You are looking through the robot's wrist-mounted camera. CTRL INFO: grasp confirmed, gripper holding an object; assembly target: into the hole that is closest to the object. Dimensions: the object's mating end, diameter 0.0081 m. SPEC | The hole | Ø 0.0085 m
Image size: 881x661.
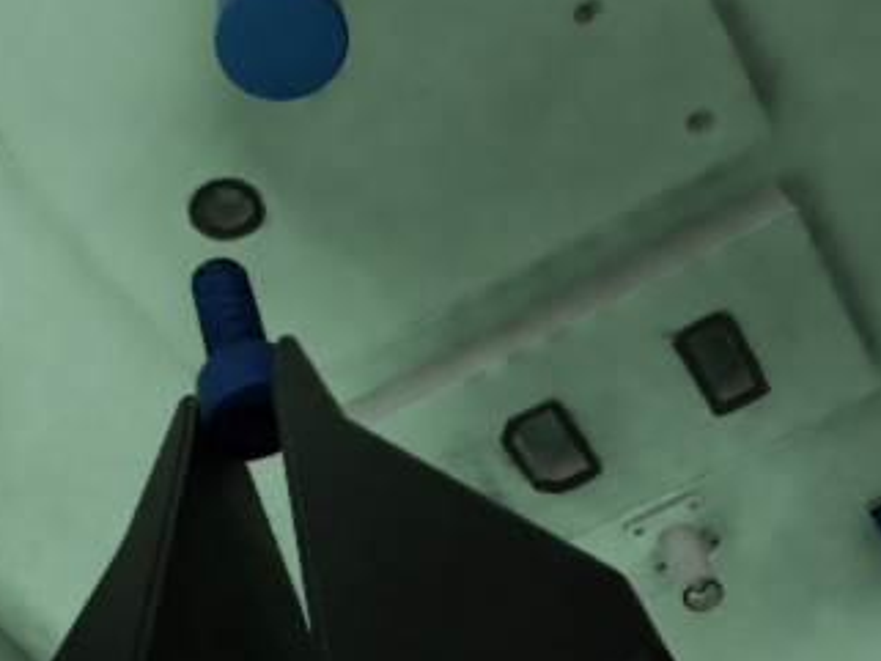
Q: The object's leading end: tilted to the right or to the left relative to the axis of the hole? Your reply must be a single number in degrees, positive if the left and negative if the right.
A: +10
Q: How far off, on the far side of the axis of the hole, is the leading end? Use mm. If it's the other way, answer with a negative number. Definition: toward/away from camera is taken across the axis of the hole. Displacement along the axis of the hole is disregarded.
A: -7.0
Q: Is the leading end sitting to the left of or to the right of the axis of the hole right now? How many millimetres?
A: 1.1 mm left
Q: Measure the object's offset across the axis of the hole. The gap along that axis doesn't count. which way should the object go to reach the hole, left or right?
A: right
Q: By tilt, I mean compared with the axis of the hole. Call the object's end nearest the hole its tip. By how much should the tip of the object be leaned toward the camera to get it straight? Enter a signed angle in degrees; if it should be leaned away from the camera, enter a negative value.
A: -2°
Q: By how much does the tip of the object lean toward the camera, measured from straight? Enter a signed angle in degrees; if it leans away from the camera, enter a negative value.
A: 2°
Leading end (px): (219, 280)
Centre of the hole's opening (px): (226, 210)
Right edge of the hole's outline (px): (252, 209)
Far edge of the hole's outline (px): (226, 231)
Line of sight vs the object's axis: 39°
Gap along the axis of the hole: 29.2 mm
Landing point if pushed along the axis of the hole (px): (220, 174)
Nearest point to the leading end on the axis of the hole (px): (227, 320)
